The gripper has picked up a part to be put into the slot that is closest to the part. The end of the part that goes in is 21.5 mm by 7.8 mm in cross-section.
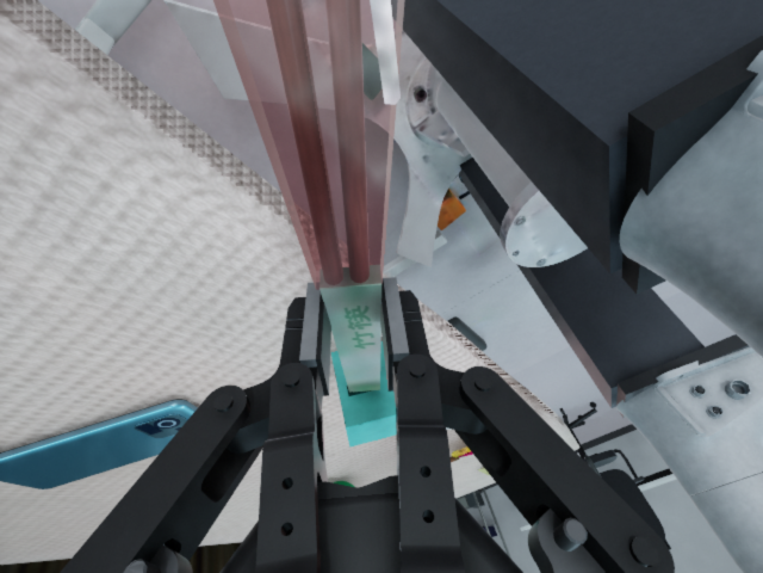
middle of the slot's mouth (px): (363, 387)
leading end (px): (364, 385)
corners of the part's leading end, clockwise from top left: (348, 381), (379, 378), (380, 390), (349, 392)
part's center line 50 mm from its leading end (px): (361, 365)
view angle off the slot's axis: 24°
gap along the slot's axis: 3.0 mm
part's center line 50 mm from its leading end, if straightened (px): (361, 349)
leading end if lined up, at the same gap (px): (362, 385)
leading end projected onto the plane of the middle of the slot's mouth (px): (364, 387)
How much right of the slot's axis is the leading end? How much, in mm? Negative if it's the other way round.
1.1
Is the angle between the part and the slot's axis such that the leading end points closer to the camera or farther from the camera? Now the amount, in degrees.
farther, 12°
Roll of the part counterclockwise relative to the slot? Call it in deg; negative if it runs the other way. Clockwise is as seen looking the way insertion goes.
-10
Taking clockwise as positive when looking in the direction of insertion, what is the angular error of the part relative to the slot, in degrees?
10°
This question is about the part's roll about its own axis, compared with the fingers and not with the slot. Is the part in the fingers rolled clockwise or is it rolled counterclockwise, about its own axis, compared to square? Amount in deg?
0°
